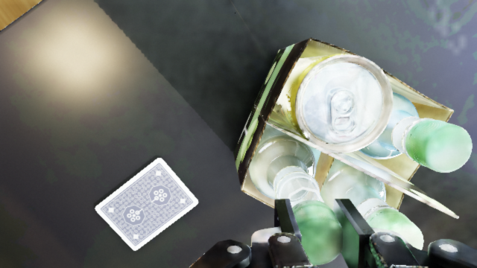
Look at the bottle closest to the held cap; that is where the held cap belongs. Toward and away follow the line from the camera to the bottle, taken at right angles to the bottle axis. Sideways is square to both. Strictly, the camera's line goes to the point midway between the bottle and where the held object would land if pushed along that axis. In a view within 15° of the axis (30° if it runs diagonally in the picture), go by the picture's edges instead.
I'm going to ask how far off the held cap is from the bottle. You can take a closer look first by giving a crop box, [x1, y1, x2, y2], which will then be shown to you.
[260, 158, 370, 268]
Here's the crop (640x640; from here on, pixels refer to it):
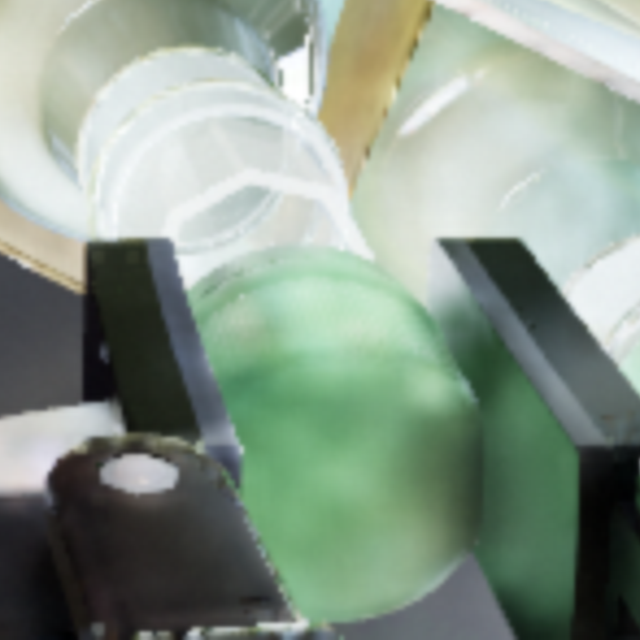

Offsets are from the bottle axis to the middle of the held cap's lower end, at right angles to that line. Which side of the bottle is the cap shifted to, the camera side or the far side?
The far side, 7 mm.

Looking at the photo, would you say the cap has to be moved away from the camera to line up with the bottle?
No

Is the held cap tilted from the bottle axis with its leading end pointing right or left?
Right

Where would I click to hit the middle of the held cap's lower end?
(294, 373)

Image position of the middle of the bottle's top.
(259, 276)

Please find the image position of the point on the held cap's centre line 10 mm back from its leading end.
(317, 432)

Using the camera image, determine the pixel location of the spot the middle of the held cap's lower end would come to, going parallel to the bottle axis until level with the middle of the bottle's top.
(279, 346)
